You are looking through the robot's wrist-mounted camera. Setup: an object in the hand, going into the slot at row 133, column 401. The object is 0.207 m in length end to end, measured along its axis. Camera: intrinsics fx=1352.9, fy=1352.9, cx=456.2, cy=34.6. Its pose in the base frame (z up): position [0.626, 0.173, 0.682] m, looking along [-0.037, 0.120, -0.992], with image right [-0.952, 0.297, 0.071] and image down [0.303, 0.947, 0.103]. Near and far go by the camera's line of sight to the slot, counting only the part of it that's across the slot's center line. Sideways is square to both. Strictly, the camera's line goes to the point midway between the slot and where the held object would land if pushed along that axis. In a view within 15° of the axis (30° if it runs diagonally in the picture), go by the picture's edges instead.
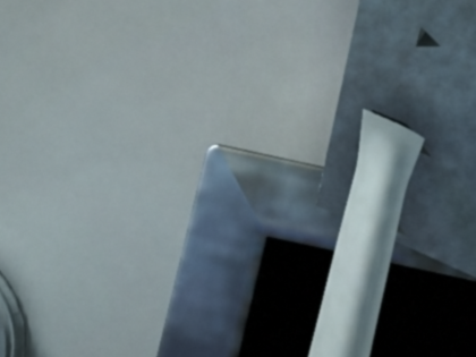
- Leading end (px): [394, 123]
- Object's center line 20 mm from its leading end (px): [374, 210]
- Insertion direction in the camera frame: [0.35, -0.60, 0.72]
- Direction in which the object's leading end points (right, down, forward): [0.14, -0.71, 0.69]
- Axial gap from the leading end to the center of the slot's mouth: 7.0 mm
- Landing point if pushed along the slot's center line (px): [409, 98]
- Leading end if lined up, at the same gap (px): [386, 157]

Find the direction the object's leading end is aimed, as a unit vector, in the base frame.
[-0.38, -0.55, -0.75]

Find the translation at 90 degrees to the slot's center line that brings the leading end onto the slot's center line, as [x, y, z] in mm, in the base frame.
[3.6, 6.7, -5.9]

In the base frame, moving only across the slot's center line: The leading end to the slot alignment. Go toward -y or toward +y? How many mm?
6.7 mm +y

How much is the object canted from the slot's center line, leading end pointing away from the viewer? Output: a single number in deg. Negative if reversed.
-1

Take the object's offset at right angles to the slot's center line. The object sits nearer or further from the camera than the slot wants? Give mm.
Nearer, 9.5 mm.

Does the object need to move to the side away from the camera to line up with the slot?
Yes

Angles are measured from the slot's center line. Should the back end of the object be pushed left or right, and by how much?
Left, 14°

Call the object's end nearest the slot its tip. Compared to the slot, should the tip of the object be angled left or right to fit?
Right.
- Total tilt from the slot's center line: 14 degrees
